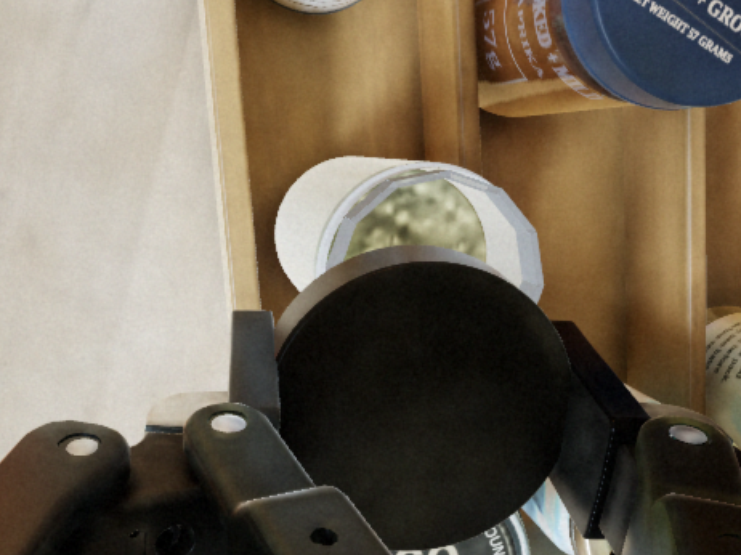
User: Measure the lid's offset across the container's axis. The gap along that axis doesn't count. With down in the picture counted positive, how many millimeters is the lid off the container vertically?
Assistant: 13.9 mm
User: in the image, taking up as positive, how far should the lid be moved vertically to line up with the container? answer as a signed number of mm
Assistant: +13.9 mm
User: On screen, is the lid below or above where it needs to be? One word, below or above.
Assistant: below
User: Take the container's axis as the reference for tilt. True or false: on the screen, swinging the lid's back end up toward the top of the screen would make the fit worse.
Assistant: False
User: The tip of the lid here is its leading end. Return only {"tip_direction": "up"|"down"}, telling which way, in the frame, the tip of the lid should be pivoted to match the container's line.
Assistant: {"tip_direction": "down"}
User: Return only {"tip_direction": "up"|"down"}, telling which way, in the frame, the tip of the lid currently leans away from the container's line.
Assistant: {"tip_direction": "up"}
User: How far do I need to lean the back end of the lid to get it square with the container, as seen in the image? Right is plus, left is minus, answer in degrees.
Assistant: 2°
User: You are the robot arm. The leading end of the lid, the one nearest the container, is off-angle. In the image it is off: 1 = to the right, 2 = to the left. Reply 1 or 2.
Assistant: 1
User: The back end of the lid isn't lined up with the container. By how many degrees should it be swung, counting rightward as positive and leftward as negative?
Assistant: +2°
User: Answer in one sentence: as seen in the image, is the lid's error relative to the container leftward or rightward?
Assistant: Its error is leftward.
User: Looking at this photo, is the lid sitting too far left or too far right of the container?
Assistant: It's sitting too far left.
